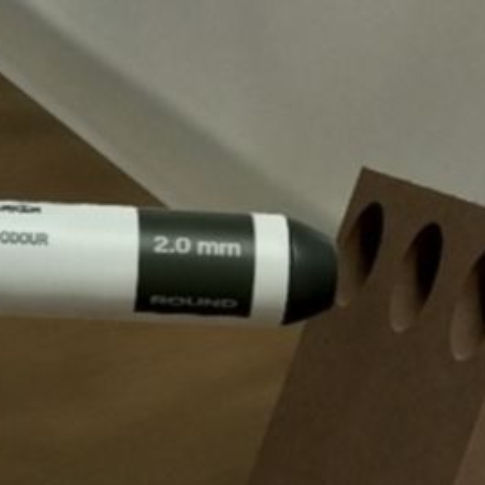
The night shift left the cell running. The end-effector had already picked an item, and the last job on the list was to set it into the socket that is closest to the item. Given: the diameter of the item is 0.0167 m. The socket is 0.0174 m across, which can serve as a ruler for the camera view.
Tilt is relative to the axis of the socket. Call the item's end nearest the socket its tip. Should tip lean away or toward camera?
away
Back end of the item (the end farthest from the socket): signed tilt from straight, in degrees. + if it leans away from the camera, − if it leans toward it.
9.1°
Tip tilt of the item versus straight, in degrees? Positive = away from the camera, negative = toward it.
-9.1°
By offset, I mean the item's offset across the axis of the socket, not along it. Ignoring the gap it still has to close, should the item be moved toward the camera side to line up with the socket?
No
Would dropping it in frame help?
No
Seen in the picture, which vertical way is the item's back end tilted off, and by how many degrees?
Down, 16.7°
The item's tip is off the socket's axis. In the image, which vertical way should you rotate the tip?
Down
